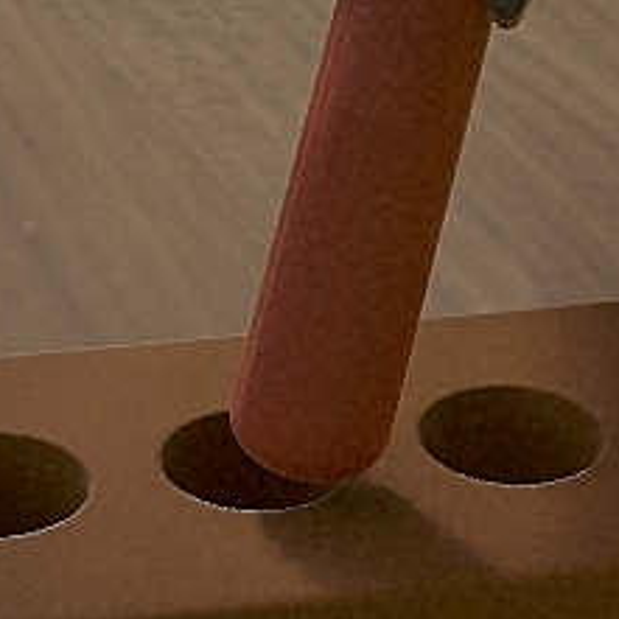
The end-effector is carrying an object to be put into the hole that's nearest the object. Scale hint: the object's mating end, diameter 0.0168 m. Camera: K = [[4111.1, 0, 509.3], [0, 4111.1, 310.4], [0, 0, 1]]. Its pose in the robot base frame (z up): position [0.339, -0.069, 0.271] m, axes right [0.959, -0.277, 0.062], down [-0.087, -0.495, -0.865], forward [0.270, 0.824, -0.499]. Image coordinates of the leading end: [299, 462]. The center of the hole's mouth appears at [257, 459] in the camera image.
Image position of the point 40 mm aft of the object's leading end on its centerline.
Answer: [384, 132]
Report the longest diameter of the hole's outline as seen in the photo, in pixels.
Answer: 189 px
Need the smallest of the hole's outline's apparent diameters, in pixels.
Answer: 100 px
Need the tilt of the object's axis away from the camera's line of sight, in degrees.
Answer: 57 degrees
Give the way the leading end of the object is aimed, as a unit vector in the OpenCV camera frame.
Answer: [-0.24, 0.83, 0.50]
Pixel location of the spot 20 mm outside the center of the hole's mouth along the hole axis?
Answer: [263, 294]
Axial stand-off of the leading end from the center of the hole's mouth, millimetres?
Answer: 3.4 mm
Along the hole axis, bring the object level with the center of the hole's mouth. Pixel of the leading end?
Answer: [298, 489]
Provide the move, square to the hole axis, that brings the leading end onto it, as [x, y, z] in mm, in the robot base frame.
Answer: [-2.9, 6.6, 0.0]
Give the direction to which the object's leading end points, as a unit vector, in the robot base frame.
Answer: [-0.16, 0.06, -0.98]
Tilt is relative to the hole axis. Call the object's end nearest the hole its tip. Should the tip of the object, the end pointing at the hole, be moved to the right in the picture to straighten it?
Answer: Yes
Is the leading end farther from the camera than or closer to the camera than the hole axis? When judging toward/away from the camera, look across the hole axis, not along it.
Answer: Closer
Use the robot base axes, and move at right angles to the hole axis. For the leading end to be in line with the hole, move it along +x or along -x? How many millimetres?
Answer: -x, 2.9 mm
